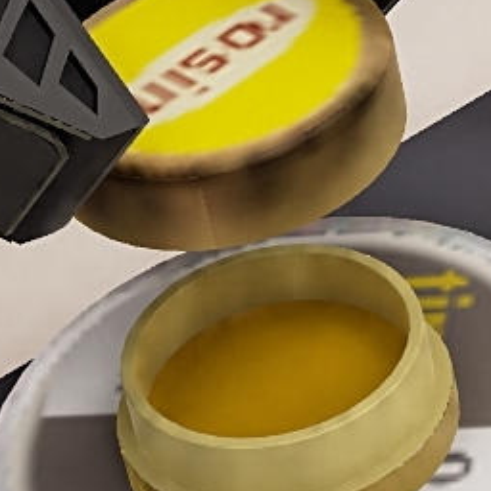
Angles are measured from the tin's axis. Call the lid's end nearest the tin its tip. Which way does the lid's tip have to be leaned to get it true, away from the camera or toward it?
Away
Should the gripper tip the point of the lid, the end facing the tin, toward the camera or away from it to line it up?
Away from it
